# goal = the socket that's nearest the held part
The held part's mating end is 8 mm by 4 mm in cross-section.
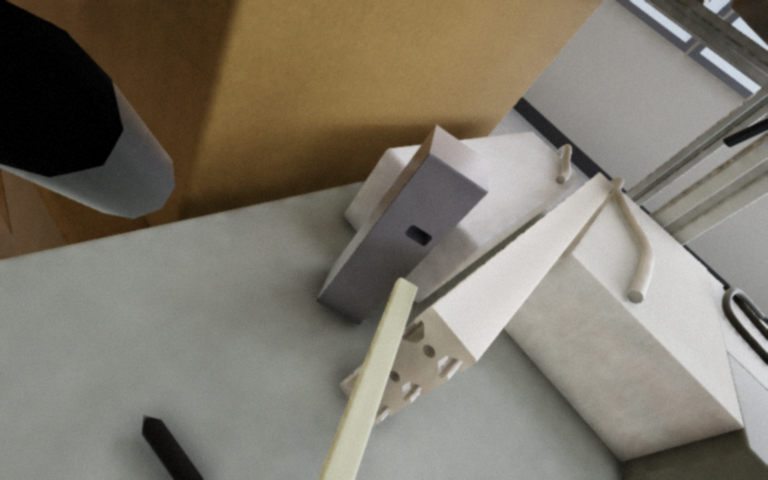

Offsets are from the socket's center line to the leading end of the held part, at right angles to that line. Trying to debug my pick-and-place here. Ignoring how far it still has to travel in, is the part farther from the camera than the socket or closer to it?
Farther

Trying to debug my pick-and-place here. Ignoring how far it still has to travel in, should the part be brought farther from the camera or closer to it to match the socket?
Closer

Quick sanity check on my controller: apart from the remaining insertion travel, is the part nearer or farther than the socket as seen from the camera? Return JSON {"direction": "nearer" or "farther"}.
{"direction": "farther"}

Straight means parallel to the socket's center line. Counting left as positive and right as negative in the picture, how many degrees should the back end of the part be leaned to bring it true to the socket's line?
-6°

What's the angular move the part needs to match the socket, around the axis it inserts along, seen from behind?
5 degrees clockwise

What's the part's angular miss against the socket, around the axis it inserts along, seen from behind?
5 degrees counterclockwise

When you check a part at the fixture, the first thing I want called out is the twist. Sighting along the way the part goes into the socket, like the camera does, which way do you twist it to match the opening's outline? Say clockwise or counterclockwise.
clockwise

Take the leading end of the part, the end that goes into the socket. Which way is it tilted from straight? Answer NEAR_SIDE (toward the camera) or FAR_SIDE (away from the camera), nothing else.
NEAR_SIDE

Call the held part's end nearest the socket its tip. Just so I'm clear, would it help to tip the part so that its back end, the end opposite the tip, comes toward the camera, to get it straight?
Yes
